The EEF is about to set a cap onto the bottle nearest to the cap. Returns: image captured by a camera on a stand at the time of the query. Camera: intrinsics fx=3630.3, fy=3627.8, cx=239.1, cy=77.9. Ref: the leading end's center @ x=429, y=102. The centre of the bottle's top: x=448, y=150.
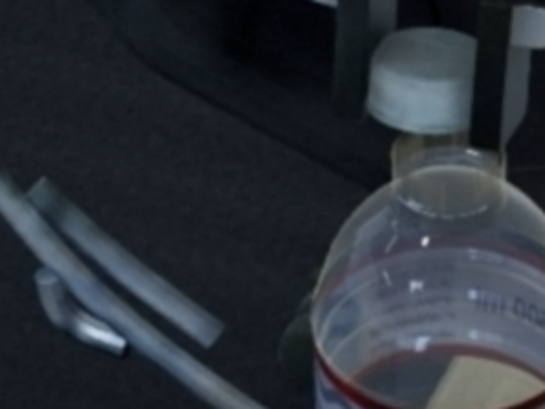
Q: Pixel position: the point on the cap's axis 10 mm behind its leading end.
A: x=431, y=63
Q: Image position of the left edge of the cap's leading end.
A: x=363, y=99
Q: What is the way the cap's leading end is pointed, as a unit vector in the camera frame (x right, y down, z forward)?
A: [-0.03, 0.88, 0.48]
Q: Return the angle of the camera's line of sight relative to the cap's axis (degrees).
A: 61.0 degrees
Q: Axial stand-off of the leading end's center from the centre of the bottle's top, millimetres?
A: 10.0 mm
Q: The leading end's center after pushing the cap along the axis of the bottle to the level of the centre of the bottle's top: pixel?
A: x=429, y=137
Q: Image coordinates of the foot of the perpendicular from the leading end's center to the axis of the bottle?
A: x=448, y=115
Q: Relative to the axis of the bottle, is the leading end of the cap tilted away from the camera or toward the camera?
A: toward
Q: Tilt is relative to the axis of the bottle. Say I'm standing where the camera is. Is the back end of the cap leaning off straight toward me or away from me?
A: Away
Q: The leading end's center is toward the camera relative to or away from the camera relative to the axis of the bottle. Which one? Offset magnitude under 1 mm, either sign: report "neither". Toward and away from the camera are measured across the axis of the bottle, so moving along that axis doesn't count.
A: away
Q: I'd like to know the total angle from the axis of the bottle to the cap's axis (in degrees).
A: 9.7 degrees
